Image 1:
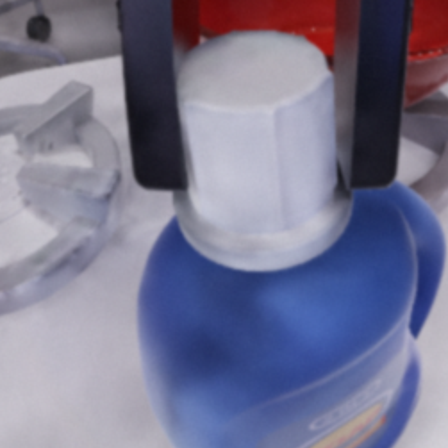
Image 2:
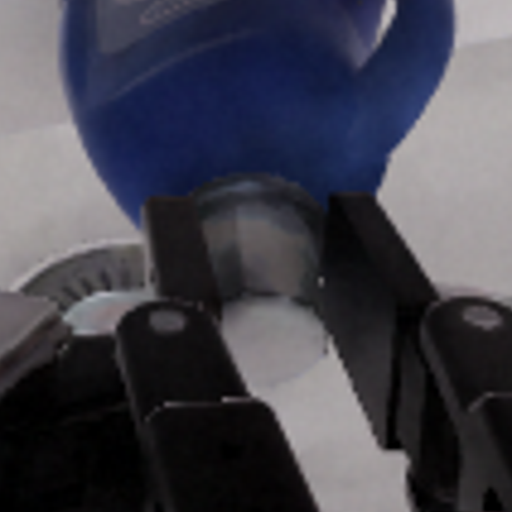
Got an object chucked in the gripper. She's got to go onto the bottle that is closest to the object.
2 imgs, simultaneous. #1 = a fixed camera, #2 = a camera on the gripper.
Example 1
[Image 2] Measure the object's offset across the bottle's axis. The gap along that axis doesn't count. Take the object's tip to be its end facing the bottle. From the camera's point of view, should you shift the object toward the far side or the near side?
The near side

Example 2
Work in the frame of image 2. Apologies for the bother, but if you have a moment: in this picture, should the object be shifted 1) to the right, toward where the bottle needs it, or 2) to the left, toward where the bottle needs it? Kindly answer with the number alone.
1

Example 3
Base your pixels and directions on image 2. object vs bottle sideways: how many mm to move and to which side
2 mm, right
